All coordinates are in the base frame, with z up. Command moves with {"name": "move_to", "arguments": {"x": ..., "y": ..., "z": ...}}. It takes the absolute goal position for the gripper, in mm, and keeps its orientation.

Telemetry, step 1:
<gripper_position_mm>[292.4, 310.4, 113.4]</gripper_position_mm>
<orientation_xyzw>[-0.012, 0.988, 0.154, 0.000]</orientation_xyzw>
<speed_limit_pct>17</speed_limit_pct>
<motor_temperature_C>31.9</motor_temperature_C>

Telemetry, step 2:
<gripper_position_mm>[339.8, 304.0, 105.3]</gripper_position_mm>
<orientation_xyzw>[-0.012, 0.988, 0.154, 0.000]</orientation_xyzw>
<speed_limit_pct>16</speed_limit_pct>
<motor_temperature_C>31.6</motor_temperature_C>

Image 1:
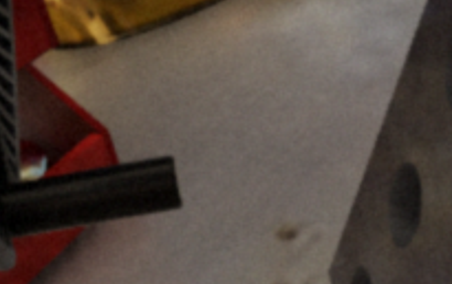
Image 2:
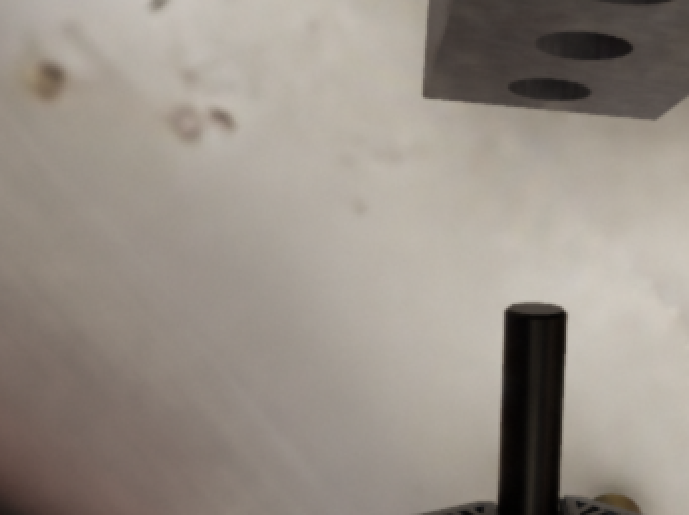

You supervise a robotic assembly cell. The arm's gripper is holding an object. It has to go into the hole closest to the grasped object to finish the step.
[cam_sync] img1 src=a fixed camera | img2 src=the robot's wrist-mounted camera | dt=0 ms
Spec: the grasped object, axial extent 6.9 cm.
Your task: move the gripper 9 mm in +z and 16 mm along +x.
{"name": "move_to", "arguments": {"x": 355.8, "y": 304.0, "z": 114.3}}
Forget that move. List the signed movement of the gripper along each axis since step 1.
[47.4, -6.4, -8.1]
